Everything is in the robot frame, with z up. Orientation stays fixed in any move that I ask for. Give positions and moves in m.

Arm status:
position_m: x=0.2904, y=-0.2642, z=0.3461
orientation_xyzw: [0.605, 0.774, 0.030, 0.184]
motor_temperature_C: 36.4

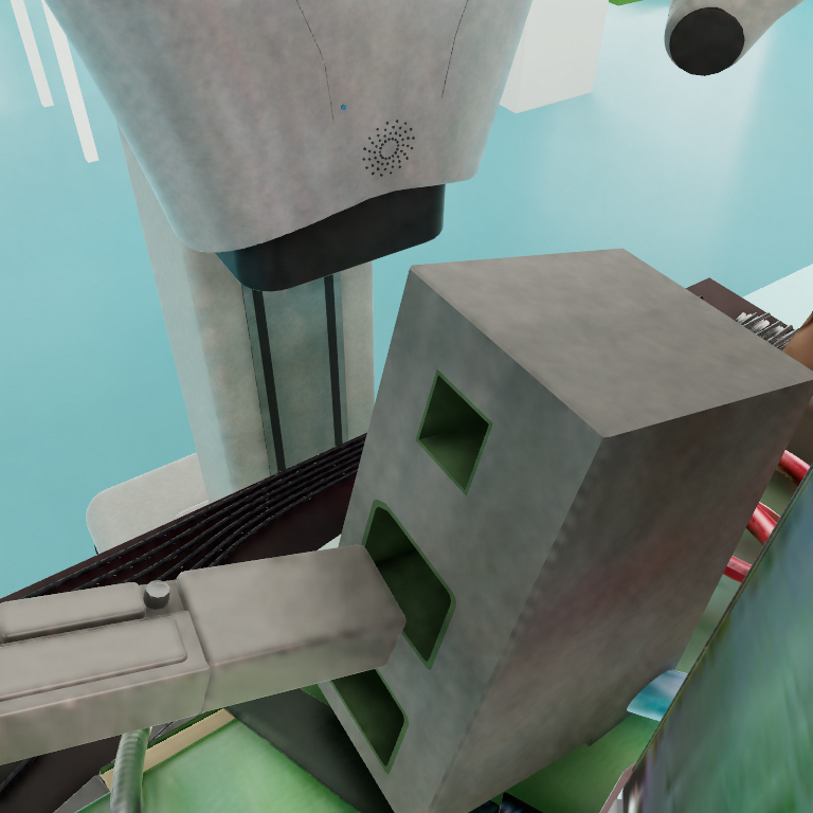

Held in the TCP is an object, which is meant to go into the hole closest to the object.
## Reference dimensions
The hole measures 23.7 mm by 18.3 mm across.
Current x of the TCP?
0.2904 m
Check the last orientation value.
[0.605, 0.774, 0.030, 0.184]
